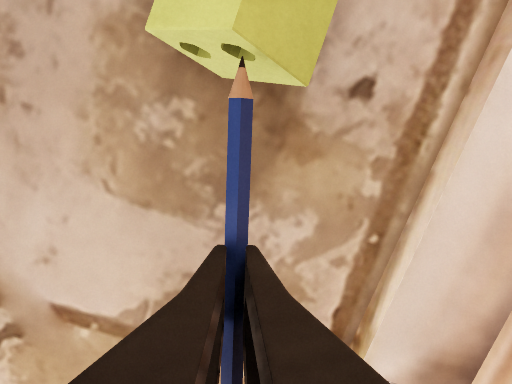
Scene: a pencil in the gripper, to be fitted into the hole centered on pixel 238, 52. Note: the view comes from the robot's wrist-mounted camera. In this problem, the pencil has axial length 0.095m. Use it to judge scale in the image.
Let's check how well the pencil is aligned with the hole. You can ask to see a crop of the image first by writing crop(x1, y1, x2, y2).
crop(130, 0, 320, 190)
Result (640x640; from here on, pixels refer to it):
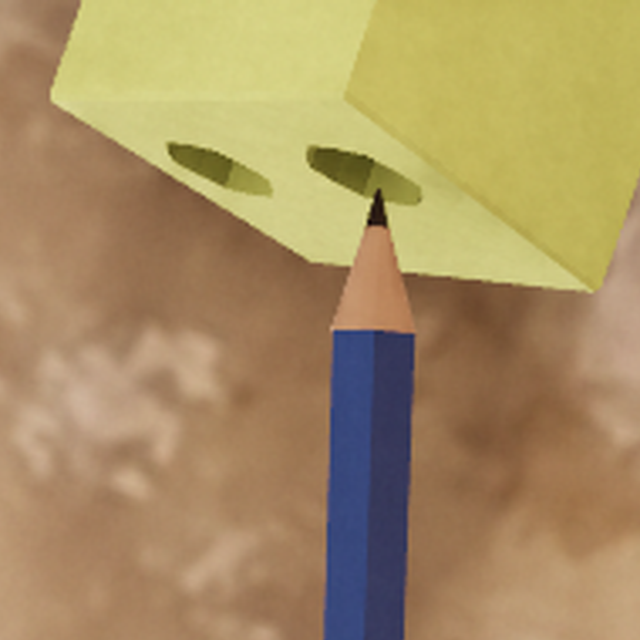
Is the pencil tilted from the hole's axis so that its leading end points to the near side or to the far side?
Near side
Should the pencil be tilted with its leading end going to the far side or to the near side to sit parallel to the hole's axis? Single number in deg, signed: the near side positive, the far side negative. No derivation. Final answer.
-6
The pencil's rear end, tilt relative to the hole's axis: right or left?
Right
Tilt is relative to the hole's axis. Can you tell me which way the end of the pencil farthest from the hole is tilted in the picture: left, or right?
Right
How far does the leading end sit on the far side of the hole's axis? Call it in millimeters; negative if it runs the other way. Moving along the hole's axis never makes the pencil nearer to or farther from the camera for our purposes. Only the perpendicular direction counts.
-7
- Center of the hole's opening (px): [364, 176]
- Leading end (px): [378, 189]
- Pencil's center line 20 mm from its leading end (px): [370, 448]
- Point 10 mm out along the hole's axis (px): [324, 291]
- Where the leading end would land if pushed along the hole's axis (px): [389, 157]
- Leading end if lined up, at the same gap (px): [354, 206]
